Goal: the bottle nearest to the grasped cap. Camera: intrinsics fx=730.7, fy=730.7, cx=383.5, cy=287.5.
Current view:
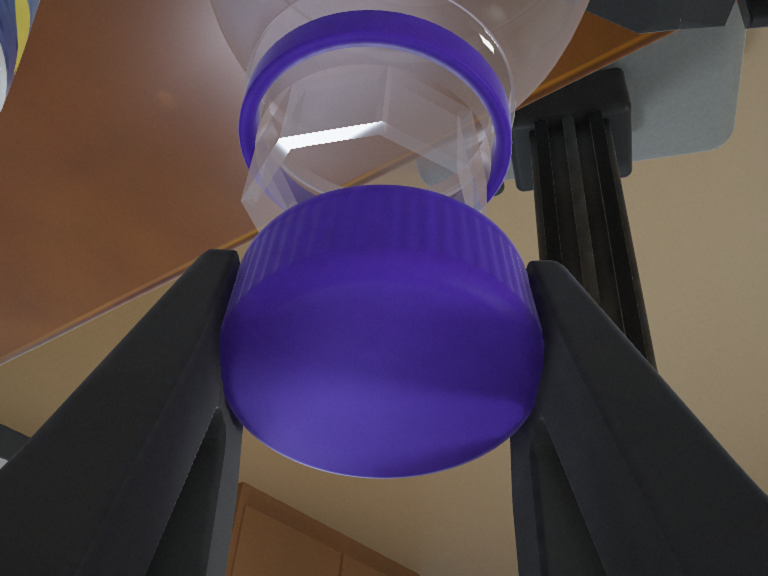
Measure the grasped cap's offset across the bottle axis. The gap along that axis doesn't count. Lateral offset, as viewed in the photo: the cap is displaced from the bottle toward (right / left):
Right
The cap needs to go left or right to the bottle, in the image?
Left
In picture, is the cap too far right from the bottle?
Yes
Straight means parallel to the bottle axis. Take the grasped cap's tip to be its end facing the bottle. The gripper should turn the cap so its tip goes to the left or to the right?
So the tip goes to the right.
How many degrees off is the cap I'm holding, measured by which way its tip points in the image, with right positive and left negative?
-2.7°
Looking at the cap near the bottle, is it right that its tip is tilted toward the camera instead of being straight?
No
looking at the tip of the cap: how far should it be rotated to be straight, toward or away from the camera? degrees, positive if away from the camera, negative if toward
-9.7°
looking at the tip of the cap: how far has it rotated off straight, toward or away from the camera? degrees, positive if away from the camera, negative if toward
+9.7°
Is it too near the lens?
No
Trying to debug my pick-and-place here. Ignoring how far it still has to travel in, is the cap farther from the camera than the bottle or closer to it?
Farther
